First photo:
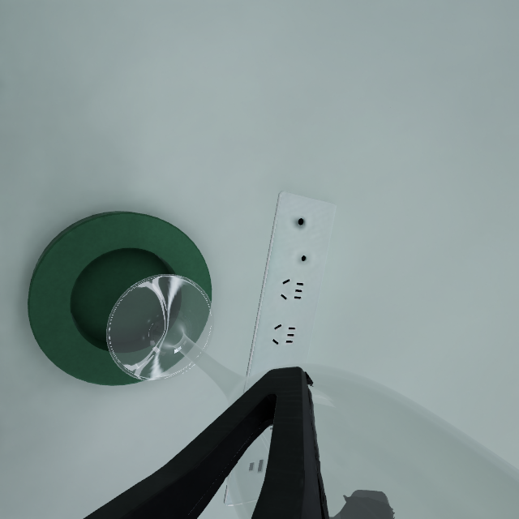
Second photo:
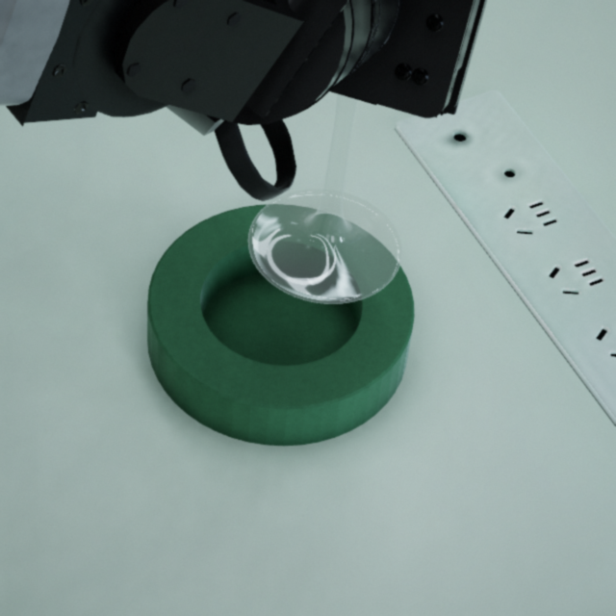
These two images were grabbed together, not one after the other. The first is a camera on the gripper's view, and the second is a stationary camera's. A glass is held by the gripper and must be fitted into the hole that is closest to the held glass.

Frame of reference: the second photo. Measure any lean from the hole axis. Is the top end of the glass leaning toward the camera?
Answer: No
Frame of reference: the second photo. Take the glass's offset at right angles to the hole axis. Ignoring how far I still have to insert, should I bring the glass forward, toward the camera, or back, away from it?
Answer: I should bring it forward.
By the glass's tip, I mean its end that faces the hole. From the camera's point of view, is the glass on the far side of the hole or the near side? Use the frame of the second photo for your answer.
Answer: The far side
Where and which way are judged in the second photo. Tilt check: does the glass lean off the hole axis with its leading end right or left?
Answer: Left
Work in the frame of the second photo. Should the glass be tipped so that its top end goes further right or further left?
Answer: left
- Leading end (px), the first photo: [163, 327]
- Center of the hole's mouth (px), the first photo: [129, 301]
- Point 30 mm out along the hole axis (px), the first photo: [137, 312]
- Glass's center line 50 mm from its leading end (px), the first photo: [192, 352]
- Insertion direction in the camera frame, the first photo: [-0.46, -0.14, 0.88]
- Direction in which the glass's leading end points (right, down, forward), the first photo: [-0.51, -0.12, 0.85]
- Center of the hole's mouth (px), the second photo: [281, 301]
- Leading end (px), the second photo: [324, 247]
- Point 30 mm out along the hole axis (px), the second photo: [285, 257]
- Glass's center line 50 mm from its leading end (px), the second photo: [337, 165]
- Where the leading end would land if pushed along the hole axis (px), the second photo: [318, 301]
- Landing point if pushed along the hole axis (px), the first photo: [149, 312]
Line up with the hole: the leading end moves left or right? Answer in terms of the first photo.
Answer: Left
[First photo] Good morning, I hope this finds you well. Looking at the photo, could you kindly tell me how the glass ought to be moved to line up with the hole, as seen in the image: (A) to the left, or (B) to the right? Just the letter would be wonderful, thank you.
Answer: A
